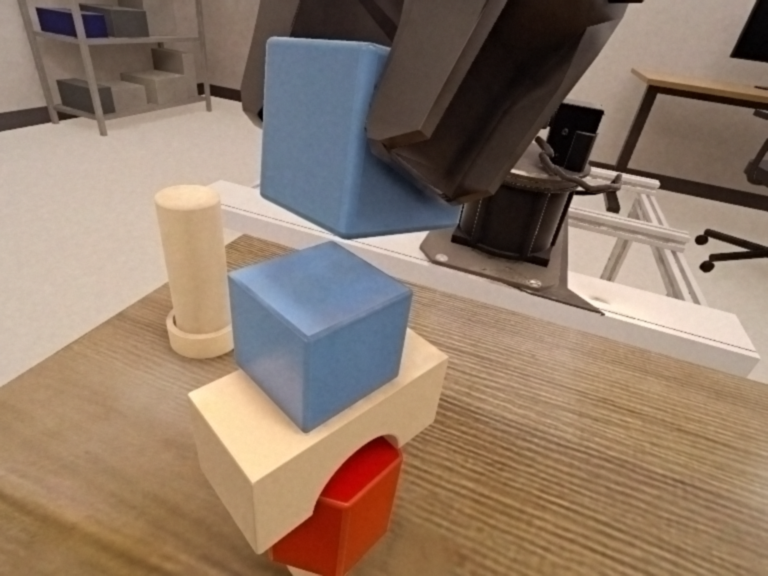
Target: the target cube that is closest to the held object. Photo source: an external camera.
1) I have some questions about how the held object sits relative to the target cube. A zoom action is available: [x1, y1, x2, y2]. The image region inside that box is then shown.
[120, 90, 530, 500]
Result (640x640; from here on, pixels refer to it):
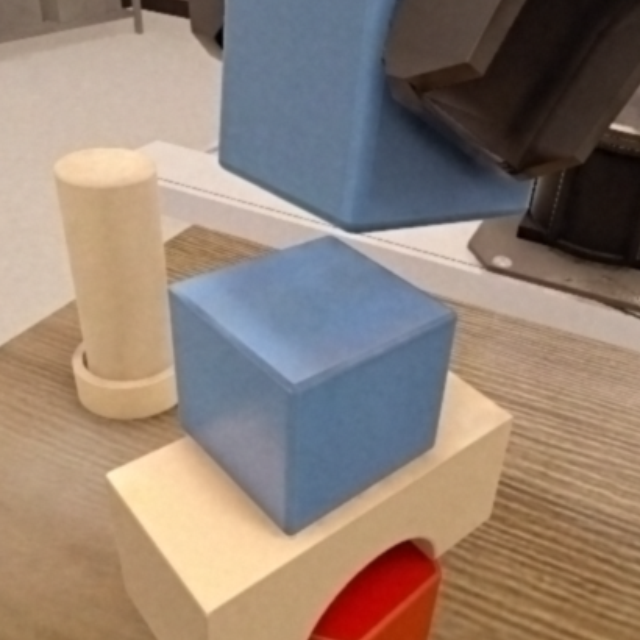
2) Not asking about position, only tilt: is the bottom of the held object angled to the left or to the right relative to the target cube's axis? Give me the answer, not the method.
left
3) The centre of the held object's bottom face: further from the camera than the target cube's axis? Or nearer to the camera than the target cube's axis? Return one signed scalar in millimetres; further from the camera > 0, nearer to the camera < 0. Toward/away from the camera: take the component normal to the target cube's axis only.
+1.3
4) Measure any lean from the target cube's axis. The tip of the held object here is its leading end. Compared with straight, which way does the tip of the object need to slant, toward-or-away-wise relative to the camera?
Away from the camera
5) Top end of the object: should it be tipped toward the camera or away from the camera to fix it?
toward
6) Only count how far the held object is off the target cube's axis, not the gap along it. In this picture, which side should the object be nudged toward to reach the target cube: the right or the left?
It should be nudged toward the left.
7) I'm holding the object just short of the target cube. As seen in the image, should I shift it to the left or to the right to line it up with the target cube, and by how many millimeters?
To the left, 7.1 mm
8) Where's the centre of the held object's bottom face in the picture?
(373, 192)
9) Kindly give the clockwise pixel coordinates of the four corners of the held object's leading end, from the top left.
(212, 167), (389, 162), (531, 217), (349, 240)
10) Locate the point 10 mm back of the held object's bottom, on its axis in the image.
(384, 115)
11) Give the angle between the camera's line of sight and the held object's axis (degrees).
76
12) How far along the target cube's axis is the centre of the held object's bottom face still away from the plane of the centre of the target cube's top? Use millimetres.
16.1 mm
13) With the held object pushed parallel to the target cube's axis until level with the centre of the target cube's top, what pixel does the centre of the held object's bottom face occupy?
(364, 296)
